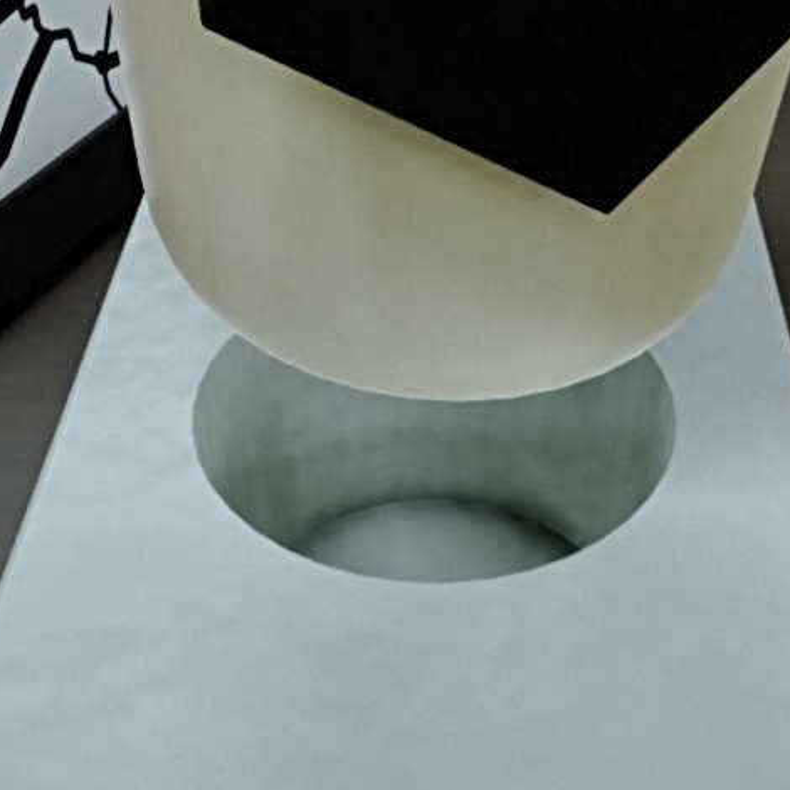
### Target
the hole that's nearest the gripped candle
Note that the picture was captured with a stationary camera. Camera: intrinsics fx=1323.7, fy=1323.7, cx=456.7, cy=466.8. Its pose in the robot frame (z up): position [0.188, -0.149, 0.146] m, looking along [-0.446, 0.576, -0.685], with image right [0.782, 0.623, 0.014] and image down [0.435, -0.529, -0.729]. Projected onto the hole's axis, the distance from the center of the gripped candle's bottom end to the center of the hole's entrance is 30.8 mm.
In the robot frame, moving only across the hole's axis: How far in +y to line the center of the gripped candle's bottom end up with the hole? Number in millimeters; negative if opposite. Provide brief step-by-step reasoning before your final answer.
Move right ≈ -0.9 mm, along [0.78, 0.63, 0.00]
Move away from the camera ≈ 7.7 mm, along [-0.63, 0.78, 0.00]
y: -0.9 × 0.63 + 7.7 × 0.78 = 5.4 mm
Answer: 5.4
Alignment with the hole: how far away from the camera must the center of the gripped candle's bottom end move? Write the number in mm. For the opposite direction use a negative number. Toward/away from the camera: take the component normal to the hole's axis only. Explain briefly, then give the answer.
Leading end at (445, 190), hole at (435, 403)
Gap along the axis ≈ 30.8 mm
Pushed straight in, it lands at (443, 452)
Its miss has a component of 48.7 px toward the camera
Scale that way ≈ 6.33 px/mm
Offset = 48.7 / 6.33 = 7.7 mm
Answer: 7.7
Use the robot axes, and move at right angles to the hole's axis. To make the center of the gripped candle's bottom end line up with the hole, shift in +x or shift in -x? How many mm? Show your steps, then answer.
Move right ≈ -0.9 mm, along [0.78, 0.63, 0.00]
Move away from the camera ≈ 7.7 mm, along [-0.63, 0.78, 0.00]
x: -0.9 × 0.78 + 7.7 × -0.63 = -5.6 mm
Answer: -x, 5.6 mm
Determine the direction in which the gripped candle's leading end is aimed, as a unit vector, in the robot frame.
[-0.13, 0.11, -0.99]
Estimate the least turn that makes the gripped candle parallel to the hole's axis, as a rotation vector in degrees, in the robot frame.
[-6, -8, 0]
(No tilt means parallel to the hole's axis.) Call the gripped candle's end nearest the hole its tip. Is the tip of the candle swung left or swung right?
It's swung left.
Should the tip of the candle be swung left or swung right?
It should be swung right.
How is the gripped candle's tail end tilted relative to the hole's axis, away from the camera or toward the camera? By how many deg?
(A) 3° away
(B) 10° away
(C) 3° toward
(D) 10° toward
D
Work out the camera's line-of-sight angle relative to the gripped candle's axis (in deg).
49°
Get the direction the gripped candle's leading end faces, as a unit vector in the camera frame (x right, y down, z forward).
[-0.05, 0.60, 0.80]
